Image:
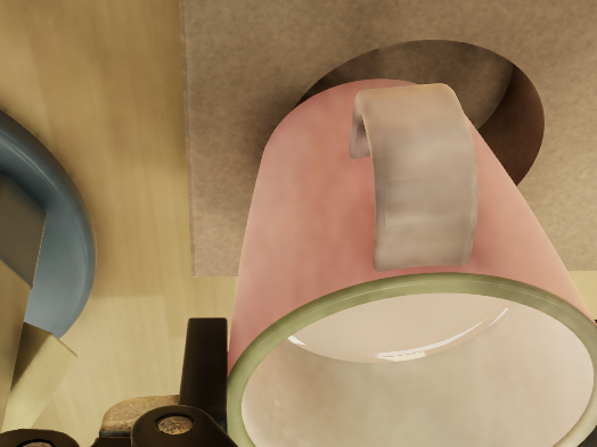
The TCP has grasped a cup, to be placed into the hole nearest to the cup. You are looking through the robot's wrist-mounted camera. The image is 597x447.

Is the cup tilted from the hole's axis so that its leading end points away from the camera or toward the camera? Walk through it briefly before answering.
If it were straight, the cup would be seen about 44° from end-on
It's seen about 40° from end-on
Its rear end leans 44 - 40 = 4° toward the camera, so its leading end points away from the camera
So: Away
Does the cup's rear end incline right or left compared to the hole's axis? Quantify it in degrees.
0°
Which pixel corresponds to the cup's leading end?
(367, 165)
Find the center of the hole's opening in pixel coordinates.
(409, 150)
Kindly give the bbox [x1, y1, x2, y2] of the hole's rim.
[278, 39, 544, 238]
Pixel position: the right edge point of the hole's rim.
(544, 118)
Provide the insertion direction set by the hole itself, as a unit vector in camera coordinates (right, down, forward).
[-0.03, -0.70, 0.72]
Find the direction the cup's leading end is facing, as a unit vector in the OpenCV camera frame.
[-0.01, -0.66, 0.75]
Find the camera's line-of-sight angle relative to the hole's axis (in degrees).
43°
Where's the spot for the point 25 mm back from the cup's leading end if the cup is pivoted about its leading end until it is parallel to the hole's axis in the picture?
(384, 246)
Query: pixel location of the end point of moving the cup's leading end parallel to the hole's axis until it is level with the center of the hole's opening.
(366, 159)
